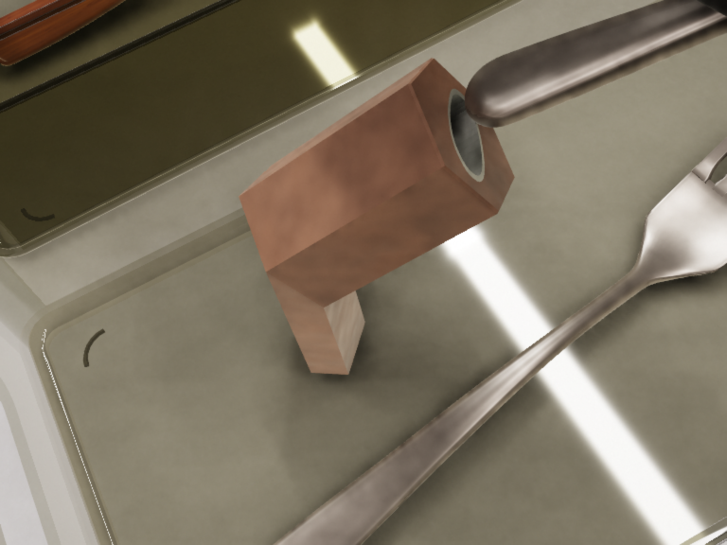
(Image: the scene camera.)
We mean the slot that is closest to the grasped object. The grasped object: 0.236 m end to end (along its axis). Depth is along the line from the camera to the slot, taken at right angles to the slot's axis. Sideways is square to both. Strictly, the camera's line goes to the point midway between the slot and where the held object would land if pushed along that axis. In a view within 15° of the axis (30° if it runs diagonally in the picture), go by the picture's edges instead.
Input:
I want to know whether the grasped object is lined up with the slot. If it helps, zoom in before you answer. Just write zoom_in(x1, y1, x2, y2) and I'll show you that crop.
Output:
zoom_in(330, 0, 650, 320)
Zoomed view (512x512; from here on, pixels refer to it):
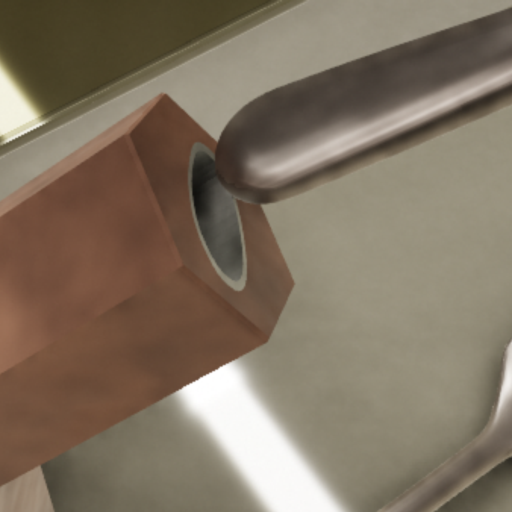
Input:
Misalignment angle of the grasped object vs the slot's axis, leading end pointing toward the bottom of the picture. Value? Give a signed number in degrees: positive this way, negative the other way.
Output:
-10
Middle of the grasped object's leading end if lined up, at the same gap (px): (233,202)
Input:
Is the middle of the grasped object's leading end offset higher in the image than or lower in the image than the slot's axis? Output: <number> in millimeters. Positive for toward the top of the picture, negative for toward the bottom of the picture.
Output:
5
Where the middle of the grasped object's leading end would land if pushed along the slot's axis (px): (198,179)
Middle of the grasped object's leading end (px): (215,169)
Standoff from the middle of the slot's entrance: 3 mm
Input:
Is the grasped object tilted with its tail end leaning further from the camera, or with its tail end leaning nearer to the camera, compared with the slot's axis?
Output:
Further
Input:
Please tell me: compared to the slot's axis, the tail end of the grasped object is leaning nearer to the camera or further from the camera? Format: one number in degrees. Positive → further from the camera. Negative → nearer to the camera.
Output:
5
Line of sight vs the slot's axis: 69 degrees
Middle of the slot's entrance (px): (216,212)
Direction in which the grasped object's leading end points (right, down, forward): [-0.86, 0.29, 0.42]
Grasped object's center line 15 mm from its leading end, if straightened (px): (315,107)
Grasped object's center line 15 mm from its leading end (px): (326,124)
